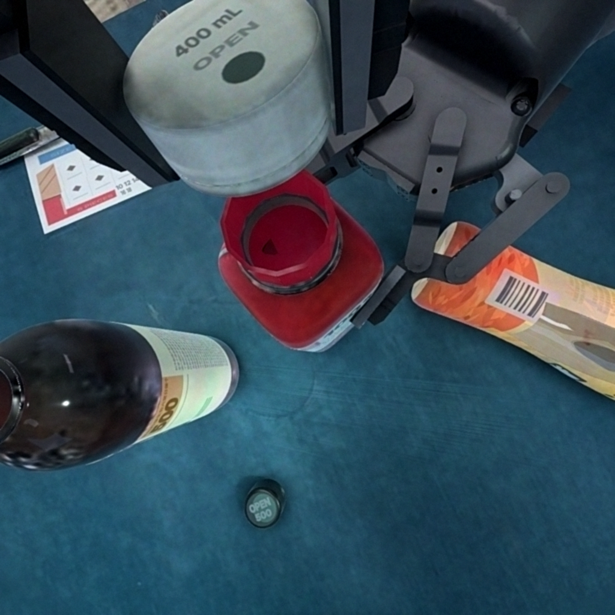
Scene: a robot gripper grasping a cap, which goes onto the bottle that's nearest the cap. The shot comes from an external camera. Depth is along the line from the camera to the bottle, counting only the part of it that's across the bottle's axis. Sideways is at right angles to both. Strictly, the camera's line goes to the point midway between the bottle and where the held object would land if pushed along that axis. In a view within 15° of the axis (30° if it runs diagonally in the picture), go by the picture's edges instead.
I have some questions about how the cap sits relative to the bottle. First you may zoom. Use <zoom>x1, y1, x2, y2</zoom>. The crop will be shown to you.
<zoom>130, 0, 480, 350</zoom>
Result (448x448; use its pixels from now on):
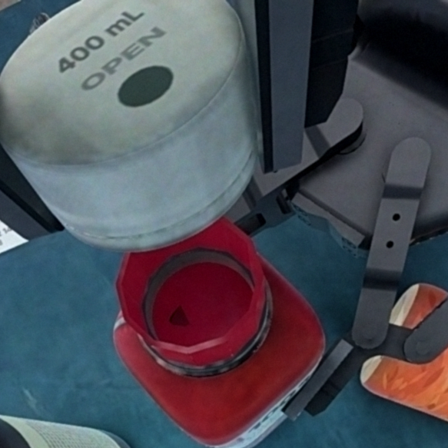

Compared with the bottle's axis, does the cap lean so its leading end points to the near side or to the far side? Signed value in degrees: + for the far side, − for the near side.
-12.0

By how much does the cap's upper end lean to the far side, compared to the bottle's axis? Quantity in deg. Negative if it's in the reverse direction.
12.0

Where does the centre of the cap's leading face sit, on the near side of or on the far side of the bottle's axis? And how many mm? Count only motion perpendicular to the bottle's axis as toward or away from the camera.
far side, 14 mm

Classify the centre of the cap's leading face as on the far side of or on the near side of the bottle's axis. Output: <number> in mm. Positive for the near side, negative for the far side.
-14

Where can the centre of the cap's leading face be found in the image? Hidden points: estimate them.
[151, 164]

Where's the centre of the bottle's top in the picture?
[188, 280]

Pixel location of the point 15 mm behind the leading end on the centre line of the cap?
[116, 79]

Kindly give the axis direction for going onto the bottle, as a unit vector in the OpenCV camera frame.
[0.12, 0.14, 0.98]

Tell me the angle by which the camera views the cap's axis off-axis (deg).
53.5°

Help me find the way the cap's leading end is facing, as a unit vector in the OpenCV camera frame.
[0.18, 0.33, 0.92]

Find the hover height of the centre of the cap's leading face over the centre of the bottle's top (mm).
20 mm

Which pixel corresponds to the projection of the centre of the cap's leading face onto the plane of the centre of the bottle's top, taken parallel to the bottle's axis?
[177, 223]

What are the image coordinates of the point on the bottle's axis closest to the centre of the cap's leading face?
[164, 234]

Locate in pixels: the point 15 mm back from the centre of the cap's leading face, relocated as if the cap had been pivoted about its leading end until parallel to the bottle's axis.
[121, 94]

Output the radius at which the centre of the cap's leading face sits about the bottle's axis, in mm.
15 mm
